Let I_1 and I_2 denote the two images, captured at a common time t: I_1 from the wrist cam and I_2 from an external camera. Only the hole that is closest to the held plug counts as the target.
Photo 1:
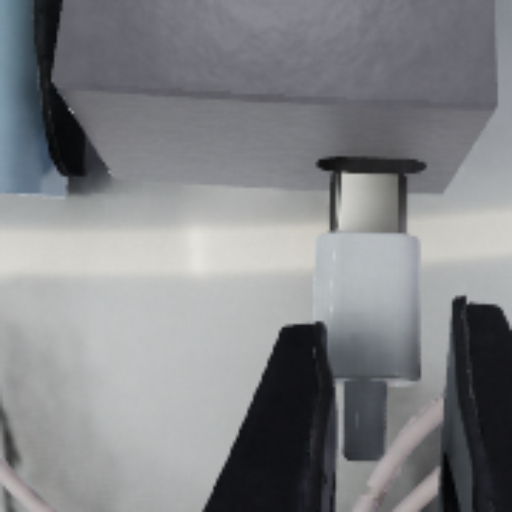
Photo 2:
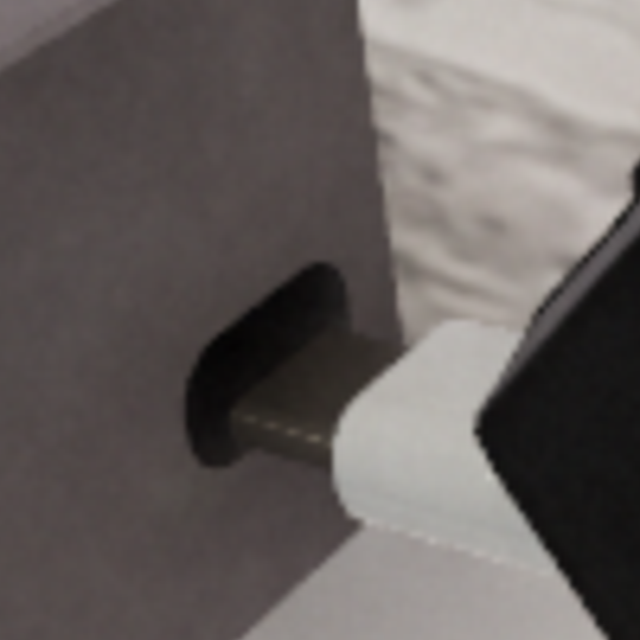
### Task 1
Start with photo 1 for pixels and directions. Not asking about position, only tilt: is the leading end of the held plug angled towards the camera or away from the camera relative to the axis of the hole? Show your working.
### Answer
If it were straight, the held plug would be seen about 76° from end-on
It's seen about 70° from end-on
Its rear end leans 76 - 70 = 6° towards the camera, so its leading end points away from the camera
Final answer: away
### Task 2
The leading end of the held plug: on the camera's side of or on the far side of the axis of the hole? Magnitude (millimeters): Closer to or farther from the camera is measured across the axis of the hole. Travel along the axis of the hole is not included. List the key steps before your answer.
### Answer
Photo 1: leading end at (369, 176), hole at (371, 165)
Photo 2: leading end at (285, 385), hole at (270, 364)
Let g be the gap along the axis, d the offset away from photo 1's camera, and s the offset to the right in photo 1
s ≈ -0.2 mm
In photo 1 it looks 1.1 mm out along the axis: 0.97 g + 0.25 d = 1.1
In photo 2 it looks 0.7 mm across the axis (down is positive): 0.67 d - 0.74 s = 0.7
Solving: g = 0.9 mm, d = 0.8 mm
Final answer: far side, 0.8 mm
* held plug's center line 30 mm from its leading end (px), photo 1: (364, 455)
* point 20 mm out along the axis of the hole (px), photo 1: (366, 351)
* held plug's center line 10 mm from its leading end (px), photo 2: (458, 430)
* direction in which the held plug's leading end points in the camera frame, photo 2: [-0.76, -0.19, 0.62]
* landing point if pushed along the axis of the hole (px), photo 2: (270, 379)
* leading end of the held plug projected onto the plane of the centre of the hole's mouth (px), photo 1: (369, 167)
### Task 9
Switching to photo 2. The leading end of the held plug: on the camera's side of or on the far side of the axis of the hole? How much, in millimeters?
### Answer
far side, 0.4 mm
